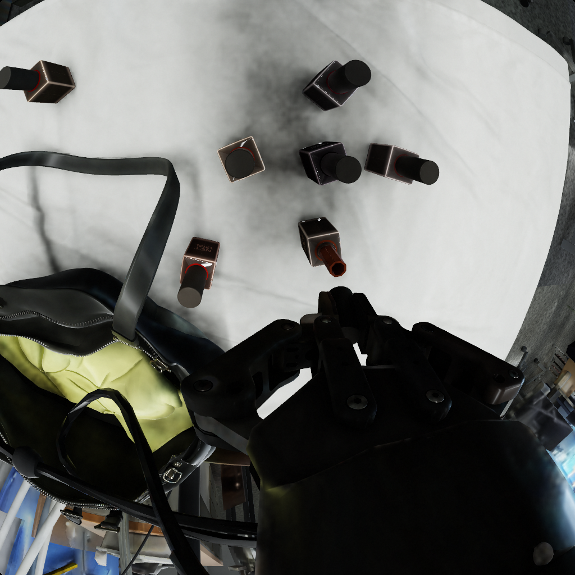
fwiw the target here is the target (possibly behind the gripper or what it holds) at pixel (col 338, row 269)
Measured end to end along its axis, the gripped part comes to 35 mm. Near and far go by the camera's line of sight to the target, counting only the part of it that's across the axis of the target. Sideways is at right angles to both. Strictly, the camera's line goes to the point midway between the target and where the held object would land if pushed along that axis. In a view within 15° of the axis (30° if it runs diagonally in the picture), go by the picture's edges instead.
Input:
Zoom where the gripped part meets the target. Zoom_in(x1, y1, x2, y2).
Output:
zoom_in(290, 240, 400, 350)
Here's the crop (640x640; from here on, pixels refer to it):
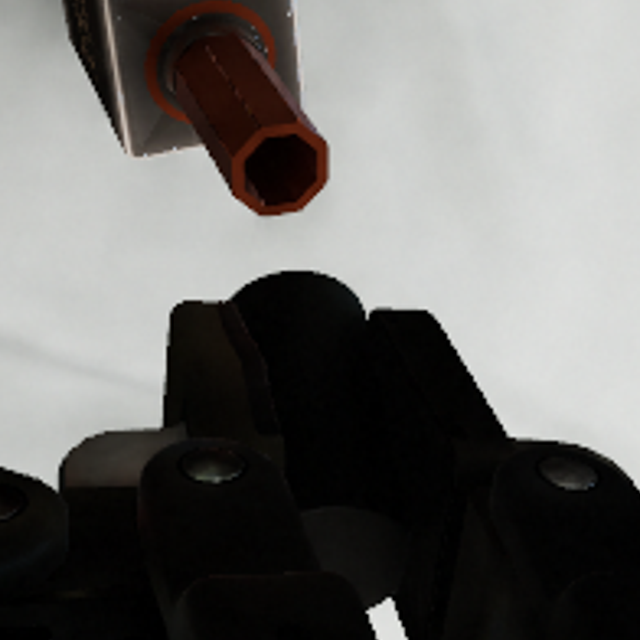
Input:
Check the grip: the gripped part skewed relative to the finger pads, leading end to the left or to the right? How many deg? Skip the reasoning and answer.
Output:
right, 1°
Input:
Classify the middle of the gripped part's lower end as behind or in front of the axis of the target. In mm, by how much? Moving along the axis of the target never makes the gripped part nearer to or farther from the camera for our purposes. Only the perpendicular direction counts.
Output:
behind, 6 mm
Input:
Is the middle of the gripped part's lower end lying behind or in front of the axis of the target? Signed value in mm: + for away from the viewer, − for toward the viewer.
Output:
6
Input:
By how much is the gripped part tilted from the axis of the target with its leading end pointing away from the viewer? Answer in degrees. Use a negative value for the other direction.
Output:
-2
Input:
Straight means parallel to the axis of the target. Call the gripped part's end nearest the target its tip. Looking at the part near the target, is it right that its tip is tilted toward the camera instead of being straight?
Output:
Yes
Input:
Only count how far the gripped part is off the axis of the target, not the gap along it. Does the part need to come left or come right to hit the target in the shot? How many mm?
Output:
Right, 8 mm
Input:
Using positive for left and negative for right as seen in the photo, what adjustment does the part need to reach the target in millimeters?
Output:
-8 mm
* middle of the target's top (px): (281, 170)
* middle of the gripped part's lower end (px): (290, 328)
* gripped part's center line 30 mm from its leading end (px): (321, 530)
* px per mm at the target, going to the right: 8.5
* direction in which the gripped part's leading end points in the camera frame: [0.04, -0.62, 0.78]
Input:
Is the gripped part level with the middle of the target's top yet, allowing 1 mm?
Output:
no
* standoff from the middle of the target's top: 20 mm
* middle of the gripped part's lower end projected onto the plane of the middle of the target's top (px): (242, 240)
